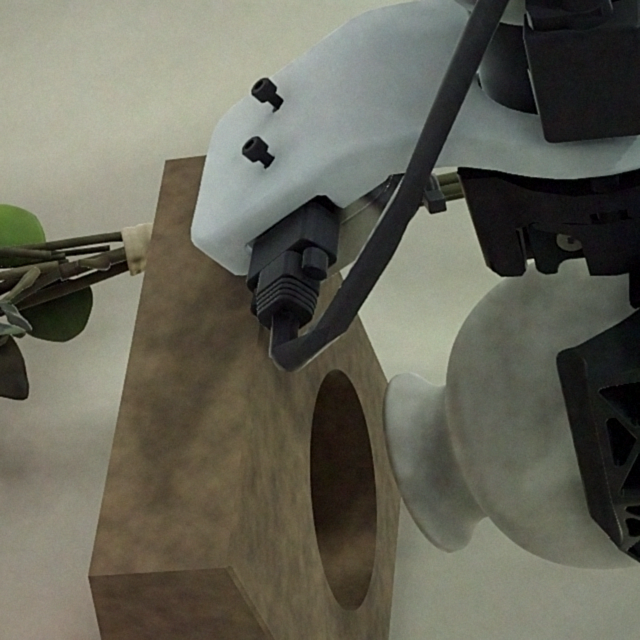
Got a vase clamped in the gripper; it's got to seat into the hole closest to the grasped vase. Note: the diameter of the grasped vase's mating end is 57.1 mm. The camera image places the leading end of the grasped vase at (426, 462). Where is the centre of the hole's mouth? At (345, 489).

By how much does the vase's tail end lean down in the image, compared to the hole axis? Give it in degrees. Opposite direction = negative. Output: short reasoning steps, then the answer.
Leading end at (426, 462)
30 mm back along its center line: (536, 427)
If it were straight, that would be at (546, 453)
The difference has a component of 26.9 px up in the image
At about 4.13 px/mm, that's 26.9 / 4.13 = 6.5 mm
Its tail end leans asin(6.5 / 30) = 13° that way, so its leading end points down in the image
Answer: -13
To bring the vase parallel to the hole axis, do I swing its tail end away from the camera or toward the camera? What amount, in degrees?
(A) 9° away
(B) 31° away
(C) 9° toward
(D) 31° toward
A
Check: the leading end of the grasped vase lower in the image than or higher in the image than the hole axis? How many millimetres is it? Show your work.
Leading end at (426, 462), hole at (345, 489)
Gap along the axis ≈ 20.7 mm
Pushed straight in, it lands at (346, 468)
Its miss has a component of 21.0 px up in the image
Scale that way ≈ 4.02 px/mm
Offset = 21.0 / 4.02 = 5.2 mm
Answer: Higher, 5.2 mm
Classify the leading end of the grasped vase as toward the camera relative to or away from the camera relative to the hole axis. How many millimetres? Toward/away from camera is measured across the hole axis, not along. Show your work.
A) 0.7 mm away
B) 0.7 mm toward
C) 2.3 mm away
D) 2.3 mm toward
Leading end at (426, 462), hole at (345, 489)
Gap along the axis ≈ 20.7 mm
Pushed straight in, it lands at (346, 468)
Its miss has a component of 2.5 px away from the camera
Scale that way ≈ 1.08 px/mm
Offset = 2.5 / 1.08 = 2.3 mm
Answer: C
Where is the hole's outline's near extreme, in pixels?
(310, 492)
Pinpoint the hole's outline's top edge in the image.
(336, 368)
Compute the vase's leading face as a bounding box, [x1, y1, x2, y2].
[382, 374, 468, 552]
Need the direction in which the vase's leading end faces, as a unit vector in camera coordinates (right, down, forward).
[-0.86, 0.31, 0.40]
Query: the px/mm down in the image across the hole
4.0
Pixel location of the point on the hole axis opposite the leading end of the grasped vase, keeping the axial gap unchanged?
(426, 483)
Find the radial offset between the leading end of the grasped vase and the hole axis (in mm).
5.7 mm
